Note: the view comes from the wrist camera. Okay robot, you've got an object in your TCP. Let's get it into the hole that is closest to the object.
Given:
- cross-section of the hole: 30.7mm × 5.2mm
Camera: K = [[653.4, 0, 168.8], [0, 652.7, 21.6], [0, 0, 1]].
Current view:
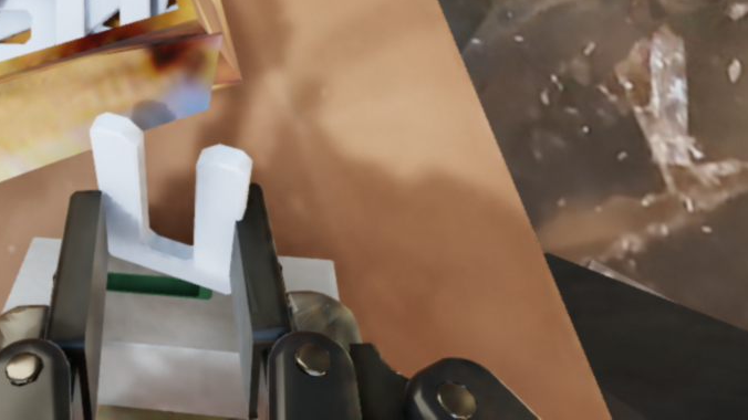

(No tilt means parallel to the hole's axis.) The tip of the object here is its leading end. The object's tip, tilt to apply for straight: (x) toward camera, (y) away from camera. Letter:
x

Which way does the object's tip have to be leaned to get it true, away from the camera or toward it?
Toward

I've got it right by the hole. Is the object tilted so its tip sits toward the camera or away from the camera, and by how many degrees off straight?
Tip away from the camera, 19°

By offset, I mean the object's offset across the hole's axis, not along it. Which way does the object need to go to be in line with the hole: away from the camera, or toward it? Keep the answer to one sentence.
It needs to go away from the camera.

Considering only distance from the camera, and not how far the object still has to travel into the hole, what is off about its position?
It is too close to the camera

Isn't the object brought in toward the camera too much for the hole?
Yes

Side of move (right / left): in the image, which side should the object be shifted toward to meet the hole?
Left

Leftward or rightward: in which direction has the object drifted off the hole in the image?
Rightward

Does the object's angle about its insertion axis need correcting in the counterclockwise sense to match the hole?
Yes.

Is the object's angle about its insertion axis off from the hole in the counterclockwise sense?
No.

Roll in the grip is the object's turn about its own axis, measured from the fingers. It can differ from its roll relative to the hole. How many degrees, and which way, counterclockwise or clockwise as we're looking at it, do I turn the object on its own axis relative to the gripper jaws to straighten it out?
21 degrees counterclockwise

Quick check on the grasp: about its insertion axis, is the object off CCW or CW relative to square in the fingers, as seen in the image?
CW
